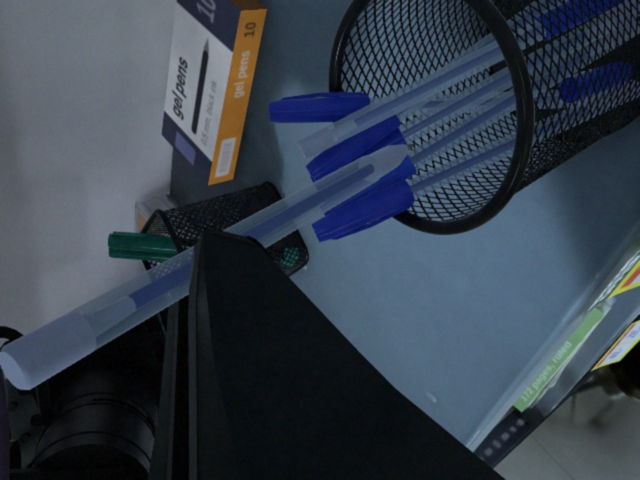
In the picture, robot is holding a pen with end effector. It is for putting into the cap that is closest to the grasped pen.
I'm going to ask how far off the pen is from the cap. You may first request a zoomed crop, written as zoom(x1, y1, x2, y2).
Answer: zoom(310, 0, 640, 330)
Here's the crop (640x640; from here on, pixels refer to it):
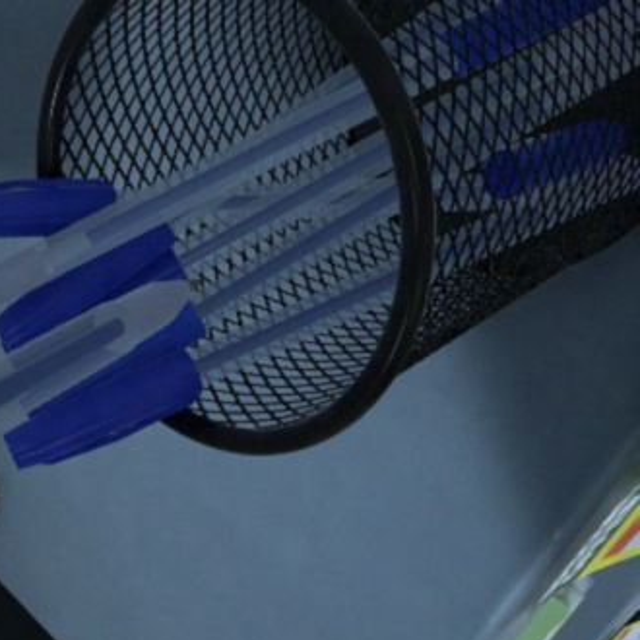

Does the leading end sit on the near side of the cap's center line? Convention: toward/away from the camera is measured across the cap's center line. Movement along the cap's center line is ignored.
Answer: no

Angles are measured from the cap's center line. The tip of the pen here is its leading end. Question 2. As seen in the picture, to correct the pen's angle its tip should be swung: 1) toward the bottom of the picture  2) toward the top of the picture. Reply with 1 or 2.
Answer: 1

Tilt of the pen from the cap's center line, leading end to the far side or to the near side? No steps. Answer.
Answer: far side

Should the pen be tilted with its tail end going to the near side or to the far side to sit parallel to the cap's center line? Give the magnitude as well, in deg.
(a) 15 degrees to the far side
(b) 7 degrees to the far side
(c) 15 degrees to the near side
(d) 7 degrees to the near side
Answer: a
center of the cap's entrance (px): (502, 175)
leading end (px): (200, 279)
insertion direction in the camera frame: [0.77, -0.33, 0.55]
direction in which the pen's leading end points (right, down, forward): [0.57, -0.37, 0.73]
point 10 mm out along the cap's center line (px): (472, 185)
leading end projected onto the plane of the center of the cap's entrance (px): (499, 174)
